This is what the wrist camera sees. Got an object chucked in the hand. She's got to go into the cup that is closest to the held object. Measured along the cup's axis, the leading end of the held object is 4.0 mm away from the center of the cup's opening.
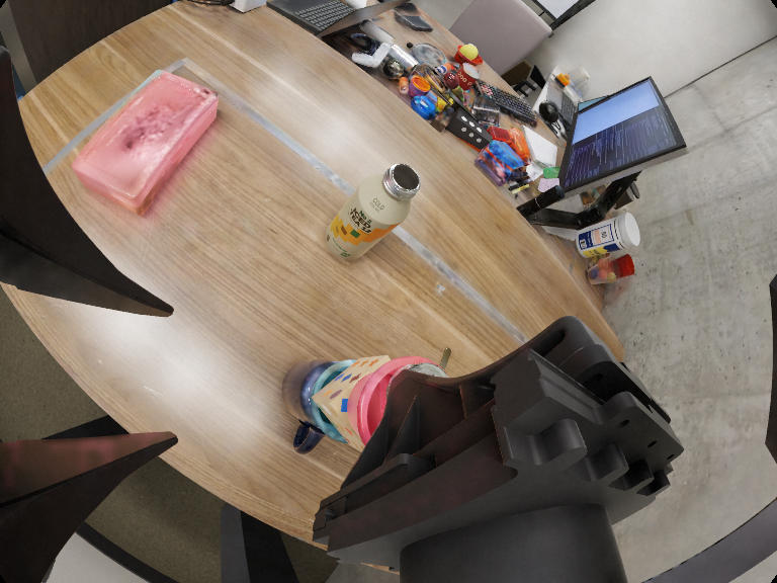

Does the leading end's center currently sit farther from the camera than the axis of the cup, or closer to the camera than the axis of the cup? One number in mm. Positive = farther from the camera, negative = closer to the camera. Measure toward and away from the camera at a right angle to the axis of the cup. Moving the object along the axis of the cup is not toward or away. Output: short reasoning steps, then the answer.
Leading end at [412, 395], cup at [413, 413]
Gap along the axis ≈ 4.0 mm
Pushed straight in, it lands at [409, 394]
Its miss has a component of 7.2 px closer to the camera
Scale that way ≈ 1.44 px/mm
Offset = 7.2 / 1.44 = 5.0 mm
So: -5.0
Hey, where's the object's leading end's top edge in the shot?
[417, 364]
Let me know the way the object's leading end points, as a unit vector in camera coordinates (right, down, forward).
[-0.45, 0.22, 0.87]
